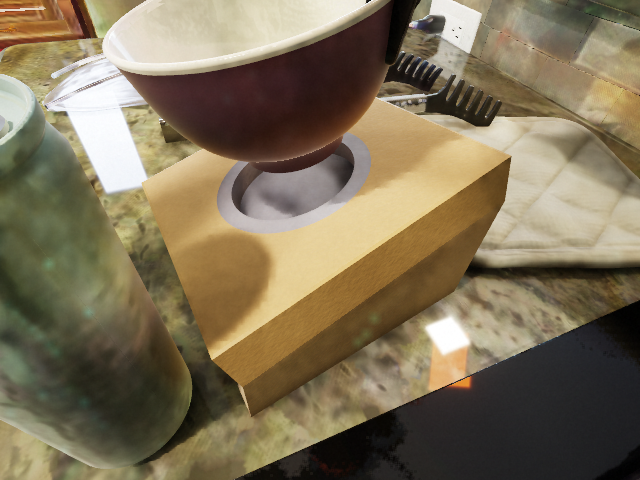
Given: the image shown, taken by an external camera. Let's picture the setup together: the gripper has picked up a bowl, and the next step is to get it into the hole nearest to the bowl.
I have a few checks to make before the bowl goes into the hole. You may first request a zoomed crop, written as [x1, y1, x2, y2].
[70, 0, 440, 370]
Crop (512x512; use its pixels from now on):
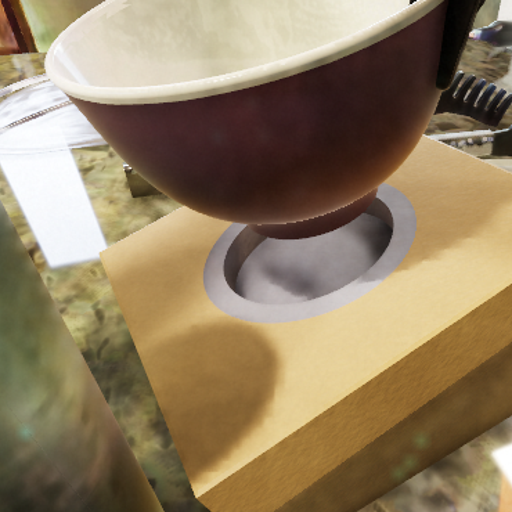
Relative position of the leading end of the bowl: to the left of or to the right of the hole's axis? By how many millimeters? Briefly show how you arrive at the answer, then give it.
Leading end at (309, 193), hole at (306, 240)
Gap along the axis ≈ 18.7 mm
Pushed straight in, it lands at (323, 234)
Its miss has a component of 18.8 px to the right
Scale that way ≈ 2.54 px/mm
Offset = 18.8 / 2.54 = 7.4 mm
Final answer: right, 7.4 mm
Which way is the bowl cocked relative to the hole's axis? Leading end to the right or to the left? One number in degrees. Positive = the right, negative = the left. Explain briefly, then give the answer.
Leading end at (309, 193)
50 mm back along its center line: (267, 48)
If it were straight, that would be at (256, 49)
The difference has a component of 10.3 px to the right
At about 3.42 px/mm, that's 10.3 / 3.42 = 3.0 mm
Its rear end leans asin(3.0 / 50) = 3° that way, so its leading end points to the left
Final answer: -3
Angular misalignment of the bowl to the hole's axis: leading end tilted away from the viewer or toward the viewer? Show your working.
Leading end at (309, 193)
50 mm back along its center line: (267, 48)
If it were straight, that would be at (256, 49)
The difference has a component of 2.7 px toward the viewer
At about 1.01 px/mm, that's 2.7 / 1.01 = 2.7 mm
Its rear end leans asin(2.7 / 50) = 3° that way, so its leading end points away from the viewer
Final answer: away
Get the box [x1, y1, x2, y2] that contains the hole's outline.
[223, 189, 393, 304]
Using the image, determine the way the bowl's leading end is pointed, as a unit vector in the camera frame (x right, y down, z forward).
[0.19, 0.64, 0.75]
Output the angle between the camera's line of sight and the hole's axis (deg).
56 deg
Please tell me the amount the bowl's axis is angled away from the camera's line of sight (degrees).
58 deg
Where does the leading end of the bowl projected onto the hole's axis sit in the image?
(290, 200)
